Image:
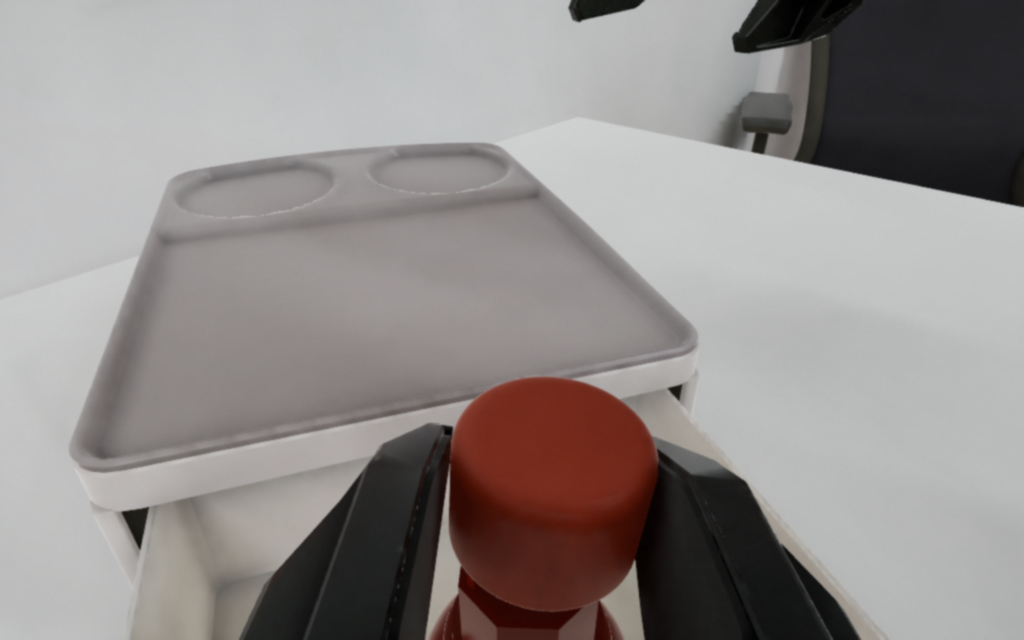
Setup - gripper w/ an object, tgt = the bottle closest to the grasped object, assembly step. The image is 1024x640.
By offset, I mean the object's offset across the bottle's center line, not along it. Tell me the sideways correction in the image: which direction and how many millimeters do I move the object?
Left, 2 mm

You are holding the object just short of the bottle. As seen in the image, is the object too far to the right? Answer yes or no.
Yes

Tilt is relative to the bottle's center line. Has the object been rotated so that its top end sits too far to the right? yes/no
yes
